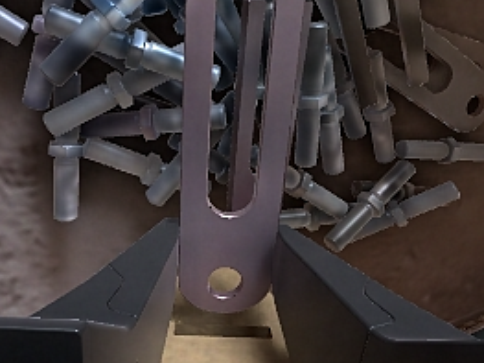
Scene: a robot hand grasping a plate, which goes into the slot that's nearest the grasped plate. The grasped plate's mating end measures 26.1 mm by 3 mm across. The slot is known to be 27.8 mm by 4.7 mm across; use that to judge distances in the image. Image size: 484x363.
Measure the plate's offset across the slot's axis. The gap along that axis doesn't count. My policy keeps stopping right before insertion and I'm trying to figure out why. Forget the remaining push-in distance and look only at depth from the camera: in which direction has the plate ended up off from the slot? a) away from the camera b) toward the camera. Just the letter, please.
a
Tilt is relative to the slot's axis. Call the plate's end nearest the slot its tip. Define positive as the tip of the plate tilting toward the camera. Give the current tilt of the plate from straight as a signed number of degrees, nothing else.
2
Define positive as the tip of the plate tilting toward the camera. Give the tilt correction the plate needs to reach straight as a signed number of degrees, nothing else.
-2
